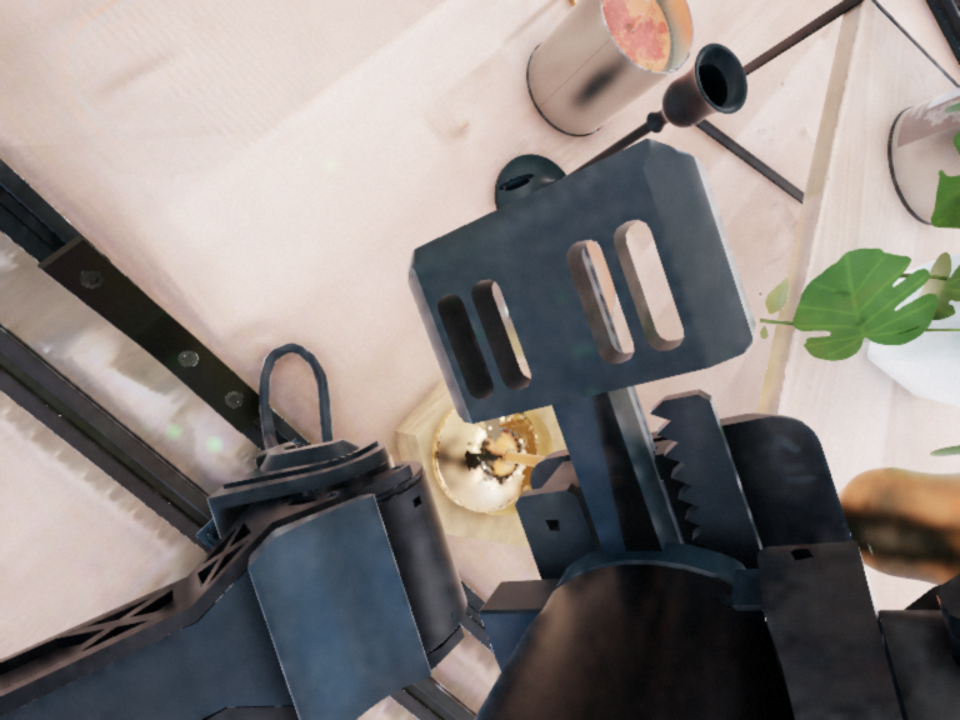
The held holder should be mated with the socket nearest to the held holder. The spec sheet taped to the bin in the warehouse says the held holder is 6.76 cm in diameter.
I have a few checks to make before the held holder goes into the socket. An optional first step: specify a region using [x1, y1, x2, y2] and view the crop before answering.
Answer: [340, 320, 610, 590]
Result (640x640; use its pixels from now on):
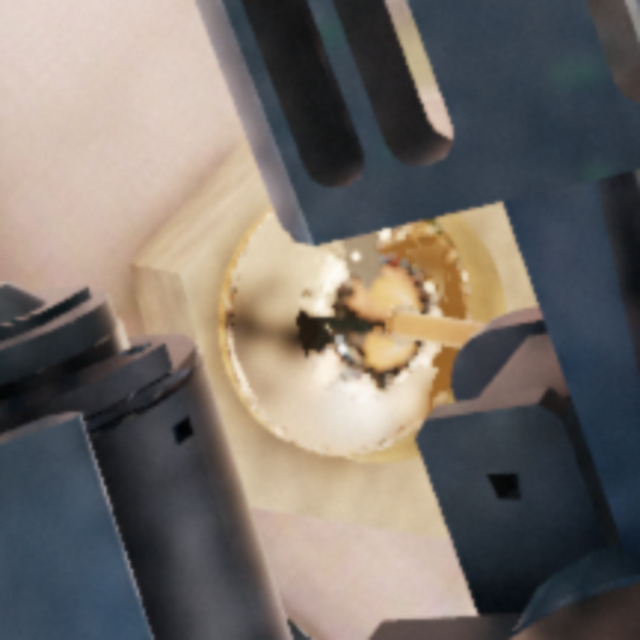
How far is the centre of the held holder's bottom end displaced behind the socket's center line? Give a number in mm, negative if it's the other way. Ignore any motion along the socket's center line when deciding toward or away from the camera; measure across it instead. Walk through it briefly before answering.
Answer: Leading end at [346, 314], socket at [390, 324]
Gap along the axis ≈ 0.8 mm
Pushed straight in, it lands at [344, 314]
Its miss has a component of 46.7 px toward the viewer
Scale that way ≈ 3.55 px/mm
Offset = 46.7 / 3.55 = 13.2 mm
So: -13.2
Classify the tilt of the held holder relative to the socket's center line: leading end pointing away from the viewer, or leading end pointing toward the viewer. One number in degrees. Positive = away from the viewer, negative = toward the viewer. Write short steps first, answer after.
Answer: Leading end at [346, 314]
50 mm back along its center line: [444, 331]
If it were straight, that would be at [444, 335]
The difference has a component of 1.6 px toward the viewer
At about 4.07 px/mm, that's 1.6 / 4.07 = 0.4 mm
Its rear end leans asin(0.4 / 50) = 0° that way
So: 0
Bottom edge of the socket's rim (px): [363, 461]
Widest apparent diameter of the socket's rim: 274 px
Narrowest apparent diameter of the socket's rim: 240 px
